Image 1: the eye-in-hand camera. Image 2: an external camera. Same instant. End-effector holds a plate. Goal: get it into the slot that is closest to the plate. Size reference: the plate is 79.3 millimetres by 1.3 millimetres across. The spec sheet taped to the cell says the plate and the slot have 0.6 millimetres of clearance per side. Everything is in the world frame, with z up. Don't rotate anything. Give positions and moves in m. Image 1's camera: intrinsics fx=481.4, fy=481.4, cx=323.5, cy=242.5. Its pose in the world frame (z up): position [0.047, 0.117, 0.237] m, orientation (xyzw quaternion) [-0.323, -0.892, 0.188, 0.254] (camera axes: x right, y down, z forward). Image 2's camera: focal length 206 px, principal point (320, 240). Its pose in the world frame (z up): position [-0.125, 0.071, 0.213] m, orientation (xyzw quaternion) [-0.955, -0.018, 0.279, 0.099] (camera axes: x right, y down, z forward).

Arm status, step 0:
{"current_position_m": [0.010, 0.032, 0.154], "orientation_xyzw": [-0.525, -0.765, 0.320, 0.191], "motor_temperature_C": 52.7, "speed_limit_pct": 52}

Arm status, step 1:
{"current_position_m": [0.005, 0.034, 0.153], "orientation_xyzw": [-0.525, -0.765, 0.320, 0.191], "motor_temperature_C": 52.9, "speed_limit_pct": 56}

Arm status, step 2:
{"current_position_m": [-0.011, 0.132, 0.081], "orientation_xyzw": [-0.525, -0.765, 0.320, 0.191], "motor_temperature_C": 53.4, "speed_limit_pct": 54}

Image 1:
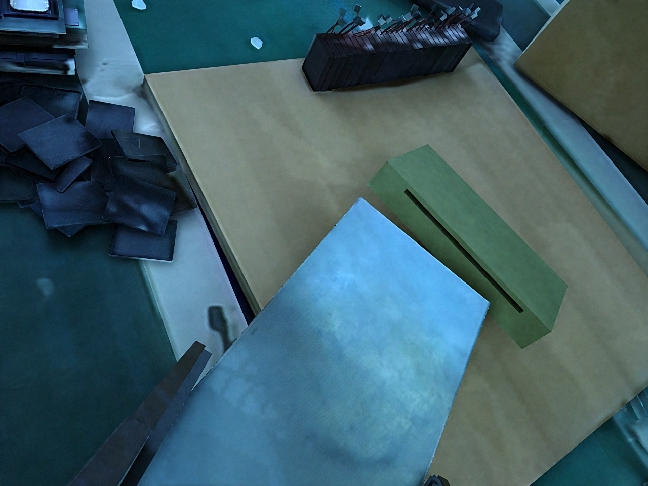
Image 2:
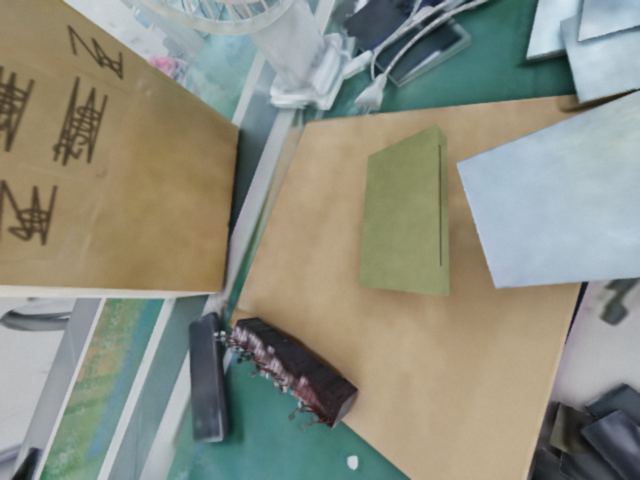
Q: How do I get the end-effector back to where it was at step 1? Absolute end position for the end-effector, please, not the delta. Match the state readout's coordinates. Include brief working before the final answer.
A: Now at [-0.011, 0.132, 0.081]
Move by [0.016, -0.098, 0.072]
x: -0.011 + 0.016 = 0.005
y: 0.132 - 0.098 = 0.034
z: 0.081 + 0.072 = 0.153
Answer: [0.005, 0.034, 0.153]

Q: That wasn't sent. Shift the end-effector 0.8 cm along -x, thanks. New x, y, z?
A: [-0.019, 0.132, 0.081]
